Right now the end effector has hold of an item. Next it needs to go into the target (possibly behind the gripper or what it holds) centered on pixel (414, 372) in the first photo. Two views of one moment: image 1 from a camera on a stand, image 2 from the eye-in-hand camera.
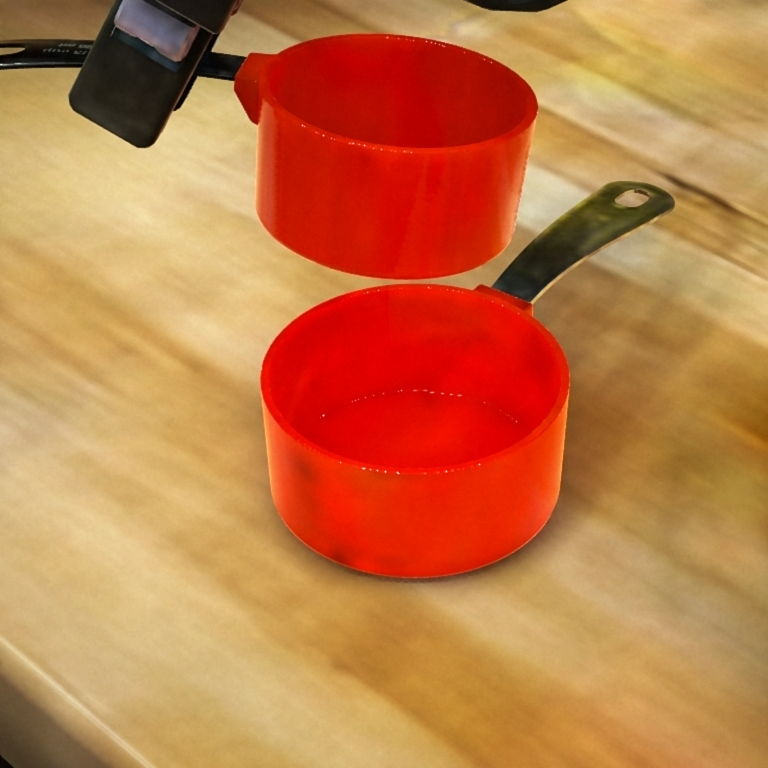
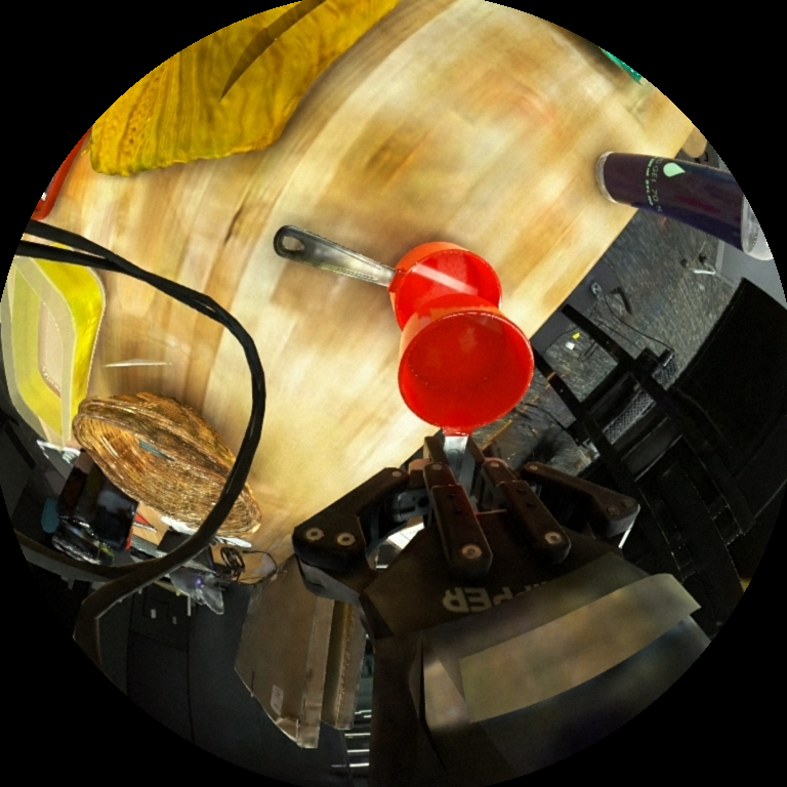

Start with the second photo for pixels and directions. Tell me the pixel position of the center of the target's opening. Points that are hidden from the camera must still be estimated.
[451, 304]

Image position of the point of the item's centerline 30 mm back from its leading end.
[468, 375]

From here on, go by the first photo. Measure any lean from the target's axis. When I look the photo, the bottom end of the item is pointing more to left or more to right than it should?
left

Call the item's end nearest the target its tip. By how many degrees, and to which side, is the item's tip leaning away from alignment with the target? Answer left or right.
6.2 degrees, left

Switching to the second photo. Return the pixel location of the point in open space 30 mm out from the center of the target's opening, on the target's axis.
[467, 325]

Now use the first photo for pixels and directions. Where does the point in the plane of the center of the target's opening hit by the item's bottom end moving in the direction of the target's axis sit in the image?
[385, 348]

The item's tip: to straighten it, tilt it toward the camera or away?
Away, by 6.6°.

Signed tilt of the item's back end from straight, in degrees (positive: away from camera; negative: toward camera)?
+6.6°

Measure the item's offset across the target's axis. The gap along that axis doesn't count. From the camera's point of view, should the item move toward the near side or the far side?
Toward the near side.

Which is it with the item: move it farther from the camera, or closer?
Move it closer to the camera, 9.6 mm.

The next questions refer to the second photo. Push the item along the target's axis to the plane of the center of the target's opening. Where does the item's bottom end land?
[437, 317]

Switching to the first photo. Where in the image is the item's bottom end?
[383, 219]

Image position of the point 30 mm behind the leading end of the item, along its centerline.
[397, 99]

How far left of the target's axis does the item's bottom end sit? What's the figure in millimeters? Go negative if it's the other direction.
6.9

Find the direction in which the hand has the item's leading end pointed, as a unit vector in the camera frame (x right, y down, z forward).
[-0.10, 0.85, 0.52]

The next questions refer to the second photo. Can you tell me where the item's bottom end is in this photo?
[455, 346]

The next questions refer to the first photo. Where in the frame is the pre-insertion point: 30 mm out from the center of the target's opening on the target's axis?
[414, 269]

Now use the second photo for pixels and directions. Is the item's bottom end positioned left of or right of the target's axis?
left

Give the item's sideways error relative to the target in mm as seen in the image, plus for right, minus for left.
-8.2 mm
